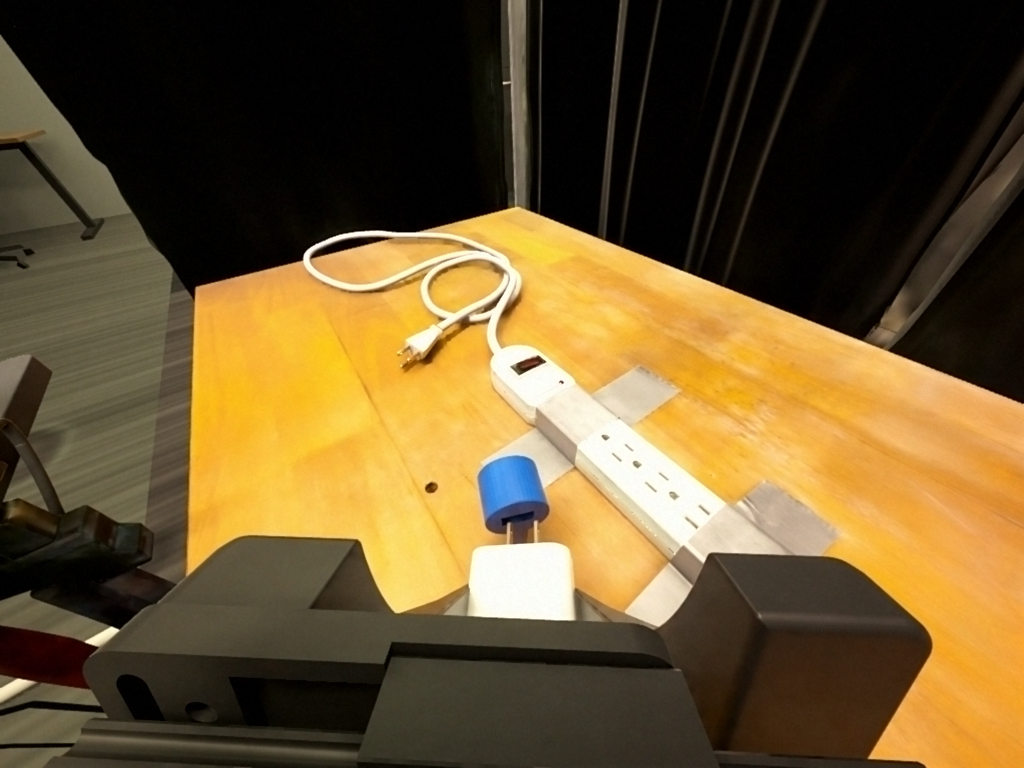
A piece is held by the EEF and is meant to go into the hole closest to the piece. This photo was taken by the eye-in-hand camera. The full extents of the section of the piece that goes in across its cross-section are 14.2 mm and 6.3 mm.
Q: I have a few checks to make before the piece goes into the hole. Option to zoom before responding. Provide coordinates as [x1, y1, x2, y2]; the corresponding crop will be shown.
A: [450, 480, 600, 630]
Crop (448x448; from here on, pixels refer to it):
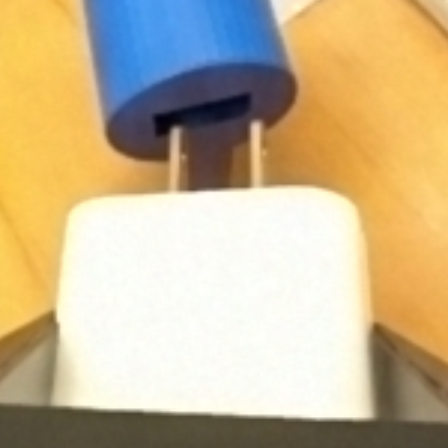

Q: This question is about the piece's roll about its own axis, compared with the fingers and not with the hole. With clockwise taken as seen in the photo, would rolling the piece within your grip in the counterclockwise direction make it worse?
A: Yes

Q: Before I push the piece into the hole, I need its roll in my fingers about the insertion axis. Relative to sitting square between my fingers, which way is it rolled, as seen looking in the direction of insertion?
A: Counterclockwise
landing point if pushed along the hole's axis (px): (216, 113)
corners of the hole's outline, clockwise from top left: (152, 115), (251, 91), (251, 115), (155, 137)
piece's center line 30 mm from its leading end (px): (216, 340)
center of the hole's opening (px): (203, 115)

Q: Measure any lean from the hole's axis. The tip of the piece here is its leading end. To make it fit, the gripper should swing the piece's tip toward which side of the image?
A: Left
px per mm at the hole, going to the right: 6.3

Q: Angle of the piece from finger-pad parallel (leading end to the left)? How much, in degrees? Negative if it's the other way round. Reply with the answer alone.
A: -0.3
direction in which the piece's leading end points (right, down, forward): [0.04, -0.66, 0.75]
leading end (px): (219, 126)

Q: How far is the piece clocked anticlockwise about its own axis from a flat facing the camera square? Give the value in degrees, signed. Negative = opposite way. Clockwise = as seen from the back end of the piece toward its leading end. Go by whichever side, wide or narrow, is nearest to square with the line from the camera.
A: 11.9

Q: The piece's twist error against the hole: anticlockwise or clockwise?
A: The twist error is anticlockwise.
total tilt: 15.1 deg
